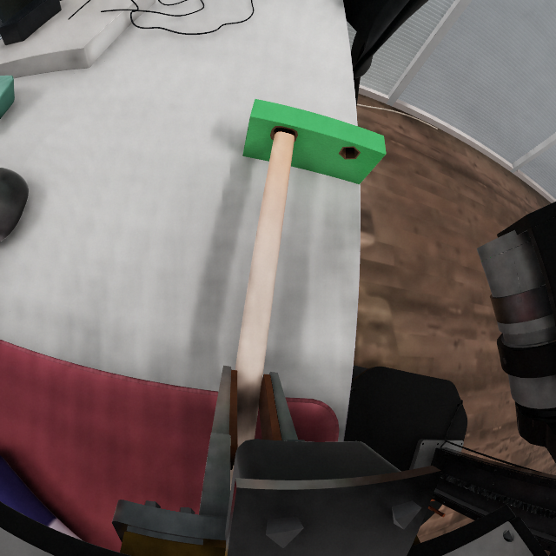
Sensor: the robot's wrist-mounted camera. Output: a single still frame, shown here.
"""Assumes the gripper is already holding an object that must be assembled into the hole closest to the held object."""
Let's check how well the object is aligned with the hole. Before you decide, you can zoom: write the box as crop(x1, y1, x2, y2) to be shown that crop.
crop(230, 100, 330, 200)
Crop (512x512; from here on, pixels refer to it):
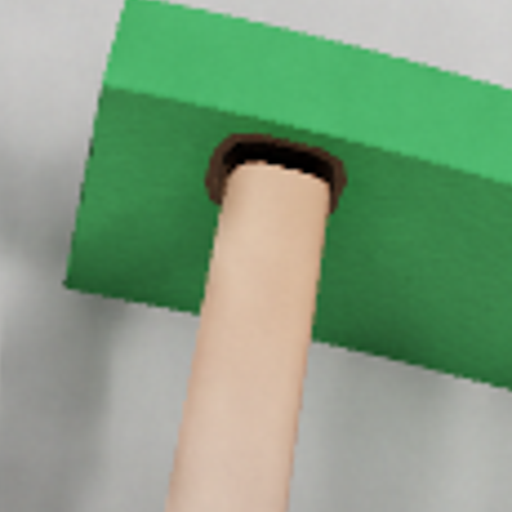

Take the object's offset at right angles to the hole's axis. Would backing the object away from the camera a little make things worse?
No

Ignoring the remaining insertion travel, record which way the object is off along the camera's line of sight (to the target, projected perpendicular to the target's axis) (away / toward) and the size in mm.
Toward, 2.8 mm

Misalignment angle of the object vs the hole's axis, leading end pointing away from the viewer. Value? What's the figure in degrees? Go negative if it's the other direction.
1

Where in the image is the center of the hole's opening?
(275, 180)

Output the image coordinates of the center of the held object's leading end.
(276, 198)

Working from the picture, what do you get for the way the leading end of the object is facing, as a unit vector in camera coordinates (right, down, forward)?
[0.12, -0.95, 0.29]

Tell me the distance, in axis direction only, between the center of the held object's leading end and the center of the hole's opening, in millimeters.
6.0 mm

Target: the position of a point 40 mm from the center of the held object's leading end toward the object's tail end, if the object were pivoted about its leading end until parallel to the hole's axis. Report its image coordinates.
(240, 441)

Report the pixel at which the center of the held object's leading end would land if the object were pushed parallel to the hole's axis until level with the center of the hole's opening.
(280, 167)
